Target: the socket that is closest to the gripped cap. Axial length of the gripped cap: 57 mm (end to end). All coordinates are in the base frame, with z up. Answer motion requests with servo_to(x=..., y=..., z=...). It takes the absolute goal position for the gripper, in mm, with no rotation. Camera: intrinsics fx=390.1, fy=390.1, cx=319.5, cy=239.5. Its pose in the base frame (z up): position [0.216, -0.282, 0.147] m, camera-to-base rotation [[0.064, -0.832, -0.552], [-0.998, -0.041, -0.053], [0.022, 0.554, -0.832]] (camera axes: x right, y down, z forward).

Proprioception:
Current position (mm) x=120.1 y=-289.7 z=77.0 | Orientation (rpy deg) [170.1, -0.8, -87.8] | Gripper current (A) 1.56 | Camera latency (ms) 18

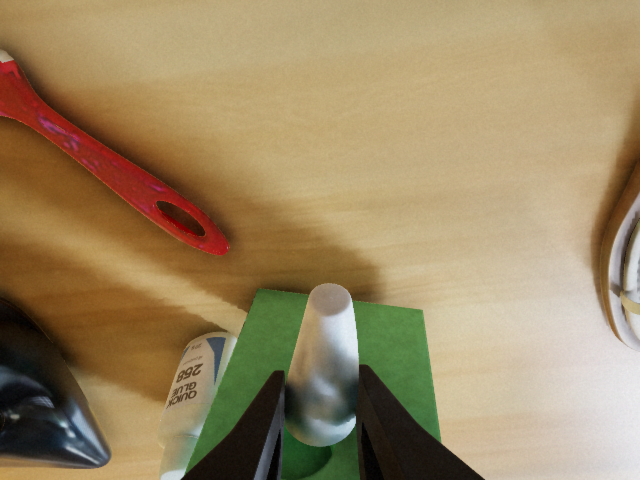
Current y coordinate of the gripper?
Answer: -289.7 mm
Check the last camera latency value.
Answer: 18 ms
